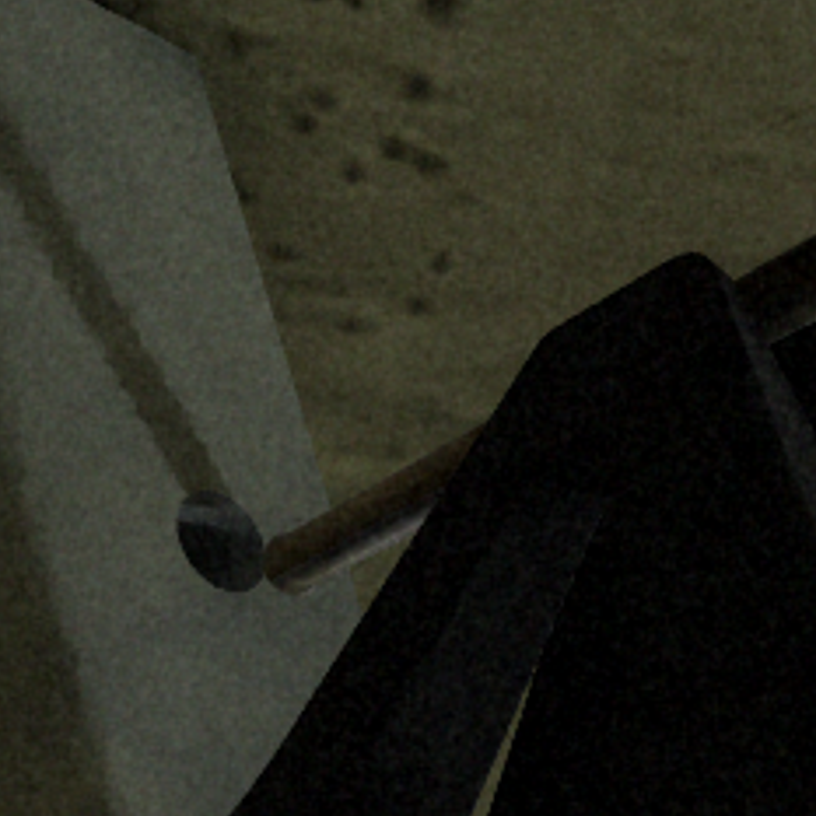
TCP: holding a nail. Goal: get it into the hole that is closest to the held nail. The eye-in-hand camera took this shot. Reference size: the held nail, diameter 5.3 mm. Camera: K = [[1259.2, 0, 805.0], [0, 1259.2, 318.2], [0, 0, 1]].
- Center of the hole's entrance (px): x=222, y=541
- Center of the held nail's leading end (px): x=284, y=568
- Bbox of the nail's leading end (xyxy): [254, 537, 313, 600]
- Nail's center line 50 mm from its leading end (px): x=770, y=302
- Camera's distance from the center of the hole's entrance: 11.3 cm
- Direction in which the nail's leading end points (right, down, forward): [-0.80, 0.43, 0.43]
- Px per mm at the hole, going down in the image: 12.5
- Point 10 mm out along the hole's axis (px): x=319, y=484
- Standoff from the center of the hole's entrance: 3 mm
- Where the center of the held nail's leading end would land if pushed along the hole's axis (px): x=255, y=585
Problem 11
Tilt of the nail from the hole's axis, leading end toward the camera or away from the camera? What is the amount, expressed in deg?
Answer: Away, 14 deg
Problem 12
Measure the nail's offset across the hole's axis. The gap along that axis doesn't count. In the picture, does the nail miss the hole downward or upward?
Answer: It misses downward in the picture.
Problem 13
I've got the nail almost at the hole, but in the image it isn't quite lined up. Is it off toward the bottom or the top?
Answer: bottom
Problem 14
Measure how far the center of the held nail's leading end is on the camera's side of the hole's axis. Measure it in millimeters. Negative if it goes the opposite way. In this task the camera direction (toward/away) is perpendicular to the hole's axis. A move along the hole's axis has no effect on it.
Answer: -1
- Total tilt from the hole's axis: 14 deg
